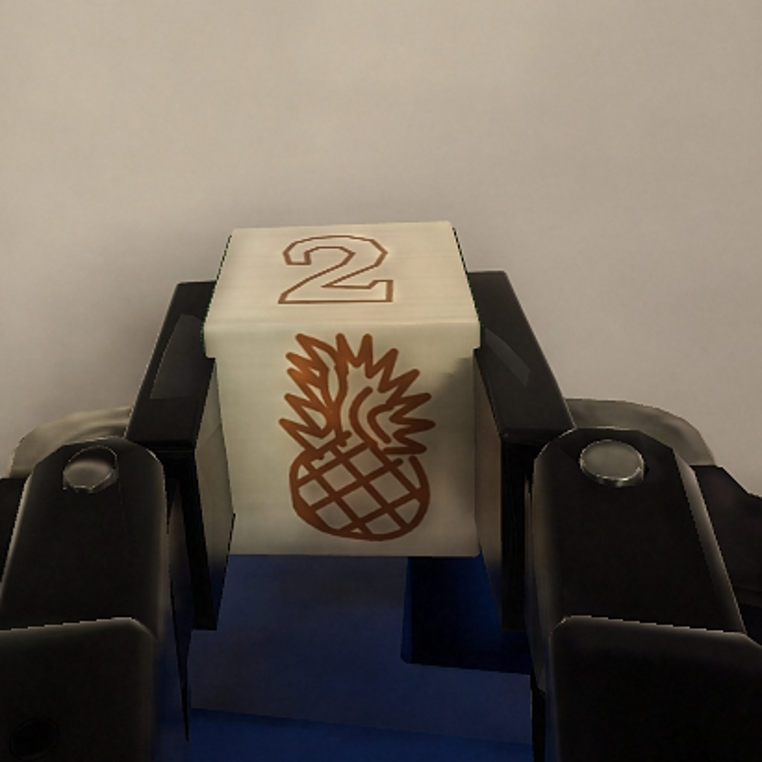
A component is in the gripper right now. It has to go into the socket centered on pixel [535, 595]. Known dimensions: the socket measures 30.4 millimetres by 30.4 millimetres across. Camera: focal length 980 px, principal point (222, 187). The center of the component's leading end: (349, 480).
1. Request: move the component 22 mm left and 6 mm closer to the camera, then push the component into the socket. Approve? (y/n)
No. That move goes the wrong way. Tilt the component's rear end 10 degrees farther from the camera, pivoting on its leading end. Roll it 5 degrees clockwise, as seen from its rear end. Move the component 22 mm right and 6 mm closer to the camera. Then slide it straight in.
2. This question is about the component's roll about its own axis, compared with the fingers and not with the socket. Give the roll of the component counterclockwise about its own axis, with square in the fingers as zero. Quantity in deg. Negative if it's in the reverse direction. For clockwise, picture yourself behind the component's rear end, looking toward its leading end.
-1
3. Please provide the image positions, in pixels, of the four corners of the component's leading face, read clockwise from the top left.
(246, 418), (455, 416), (483, 559), (222, 556)
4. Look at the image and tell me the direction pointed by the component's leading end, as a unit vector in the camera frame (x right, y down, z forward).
[0.08, 0.95, 0.31]
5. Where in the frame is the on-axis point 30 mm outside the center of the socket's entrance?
(535, 353)
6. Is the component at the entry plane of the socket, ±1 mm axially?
no
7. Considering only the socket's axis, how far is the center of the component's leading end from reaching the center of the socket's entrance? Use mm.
11 mm
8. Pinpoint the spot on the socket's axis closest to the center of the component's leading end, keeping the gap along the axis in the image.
(535, 510)
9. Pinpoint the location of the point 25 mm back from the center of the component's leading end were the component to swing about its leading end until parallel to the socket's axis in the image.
(344, 289)
